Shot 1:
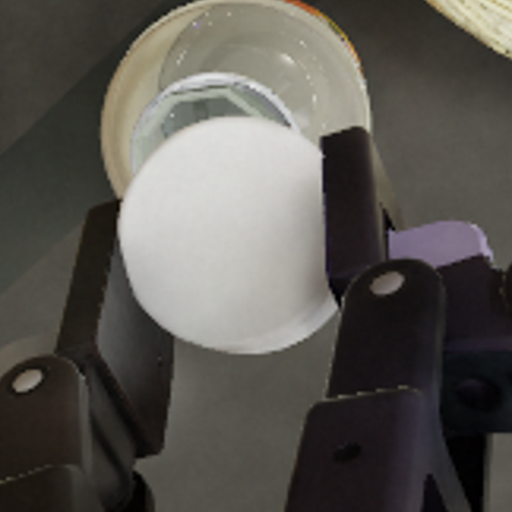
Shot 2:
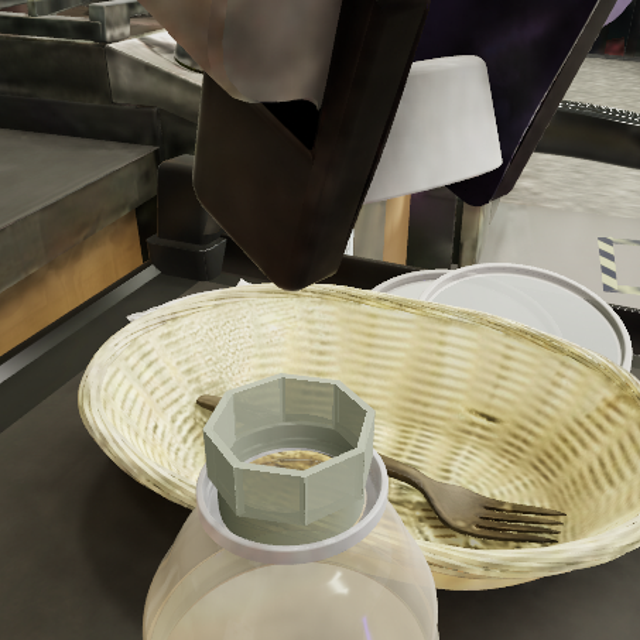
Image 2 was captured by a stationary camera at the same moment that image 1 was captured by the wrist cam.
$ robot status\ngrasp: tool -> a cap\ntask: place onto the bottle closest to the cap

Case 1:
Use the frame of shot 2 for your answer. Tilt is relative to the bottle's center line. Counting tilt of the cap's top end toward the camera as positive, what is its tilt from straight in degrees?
-15°
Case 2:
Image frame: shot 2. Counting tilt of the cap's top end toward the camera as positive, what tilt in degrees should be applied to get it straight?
15°
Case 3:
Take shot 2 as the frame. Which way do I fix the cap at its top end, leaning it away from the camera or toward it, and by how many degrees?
Toward the camera, 15°
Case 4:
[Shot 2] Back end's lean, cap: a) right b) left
b
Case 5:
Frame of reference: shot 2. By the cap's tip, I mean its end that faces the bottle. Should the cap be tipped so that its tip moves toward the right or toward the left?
Its tip should move toward the left.
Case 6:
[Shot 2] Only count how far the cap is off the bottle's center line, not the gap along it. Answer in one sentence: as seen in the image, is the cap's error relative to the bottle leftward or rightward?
Its error is rightward.
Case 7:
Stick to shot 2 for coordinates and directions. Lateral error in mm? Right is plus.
13.0 mm
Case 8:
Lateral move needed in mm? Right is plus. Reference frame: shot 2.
-13.0 mm
